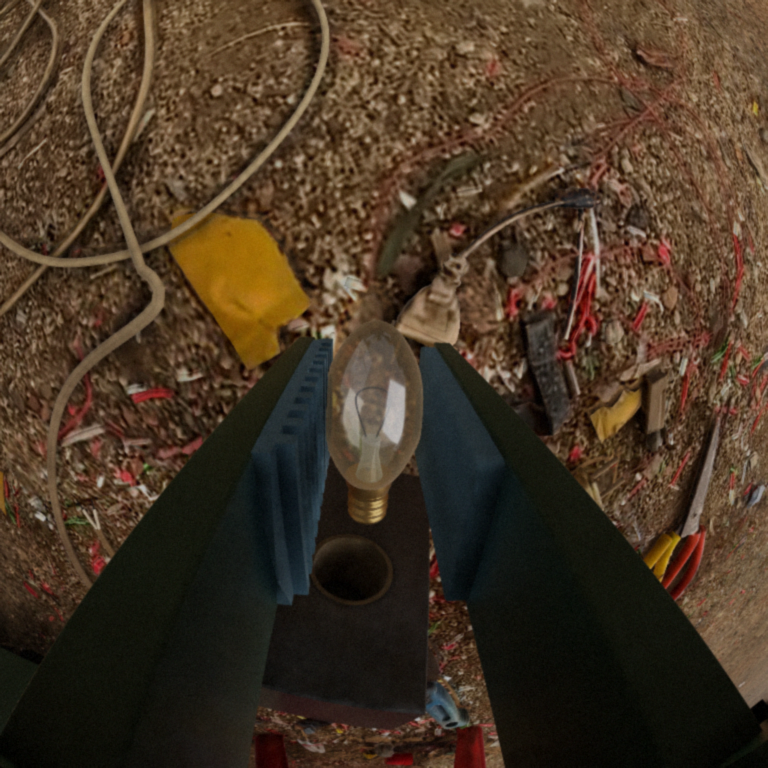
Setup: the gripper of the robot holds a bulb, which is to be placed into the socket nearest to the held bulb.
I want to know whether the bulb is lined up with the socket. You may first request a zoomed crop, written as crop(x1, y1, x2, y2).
crop(210, 220, 630, 640)
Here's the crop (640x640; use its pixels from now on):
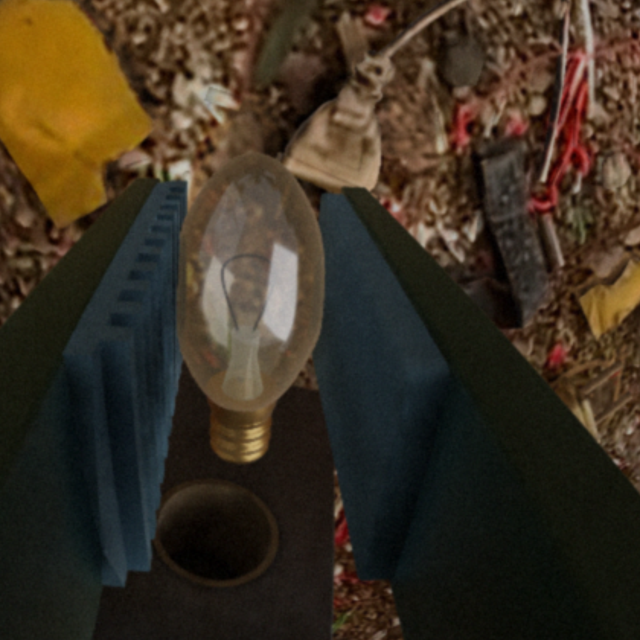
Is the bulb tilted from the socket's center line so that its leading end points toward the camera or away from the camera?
Toward
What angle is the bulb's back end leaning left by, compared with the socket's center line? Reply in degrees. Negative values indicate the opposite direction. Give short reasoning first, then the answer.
Leading end at (238, 456)
30 mm back along its center line: (249, 286)
If it were straight, that would be at (284, 309)
The difference has a component of 41.4 px left
At about 7.77 px/mm, that's 41.4 / 7.77 = 5.3 mm
Its back end leans asin(5.3 / 30) = 10° that way, so its leading end points right
Answer: 10
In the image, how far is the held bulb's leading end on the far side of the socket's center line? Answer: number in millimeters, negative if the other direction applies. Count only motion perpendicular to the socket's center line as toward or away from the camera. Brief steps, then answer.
Leading end at (238, 456), socket at (215, 529)
Gap along the axis ≈ 24.0 mm
Pushed straight in, it lands at (214, 530)
Its miss has a component of 1.1 px toward the camera
Scale that way ≈ 4.36 px/mm
Offset = 1.1 / 4.36 = 0.3 mm
Answer: -0.3
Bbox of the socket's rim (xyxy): [157, 483, 271, 580]
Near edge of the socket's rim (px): (200, 577)
